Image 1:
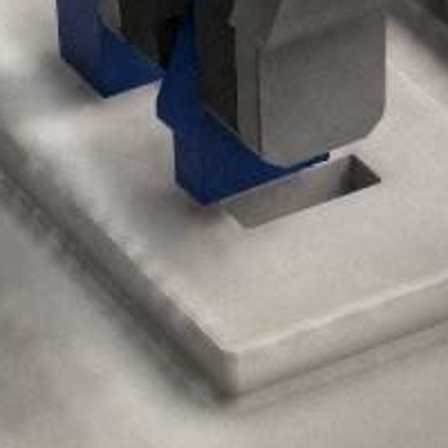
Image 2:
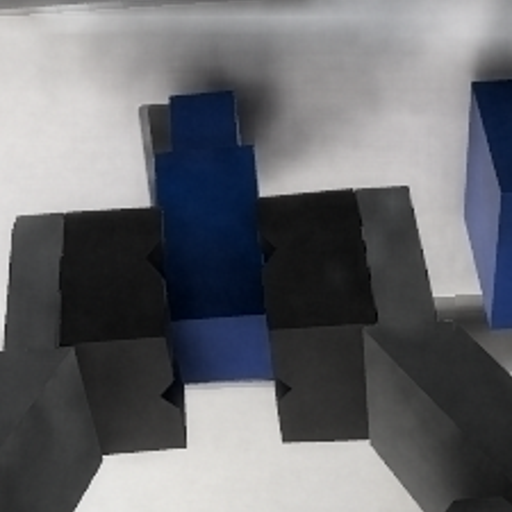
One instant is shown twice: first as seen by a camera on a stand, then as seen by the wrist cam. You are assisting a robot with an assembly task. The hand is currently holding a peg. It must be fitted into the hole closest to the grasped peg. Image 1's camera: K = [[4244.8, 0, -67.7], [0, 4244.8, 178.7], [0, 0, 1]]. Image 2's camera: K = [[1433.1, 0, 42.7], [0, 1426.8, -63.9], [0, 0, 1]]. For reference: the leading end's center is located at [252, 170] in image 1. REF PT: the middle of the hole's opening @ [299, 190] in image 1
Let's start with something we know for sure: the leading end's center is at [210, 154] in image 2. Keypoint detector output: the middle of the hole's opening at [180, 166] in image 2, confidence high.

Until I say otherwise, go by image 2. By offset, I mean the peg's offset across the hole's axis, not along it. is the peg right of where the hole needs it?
yes
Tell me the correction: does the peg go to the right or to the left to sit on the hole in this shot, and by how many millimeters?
To the left, 3.3 millimeters
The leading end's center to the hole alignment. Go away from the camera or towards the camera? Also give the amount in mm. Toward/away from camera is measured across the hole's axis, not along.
Away, 4.7 mm
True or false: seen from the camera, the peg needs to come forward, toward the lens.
False
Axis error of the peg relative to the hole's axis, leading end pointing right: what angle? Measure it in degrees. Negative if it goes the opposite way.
-1
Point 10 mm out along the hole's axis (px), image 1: [297, 123]
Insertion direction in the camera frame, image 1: [0.08, 0.83, 0.56]
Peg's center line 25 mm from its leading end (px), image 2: [223, 348]
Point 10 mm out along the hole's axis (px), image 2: [182, 236]
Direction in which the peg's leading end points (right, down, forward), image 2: [0.04, -0.61, 0.79]
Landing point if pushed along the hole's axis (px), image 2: [209, 136]
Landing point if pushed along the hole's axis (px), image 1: [253, 188]
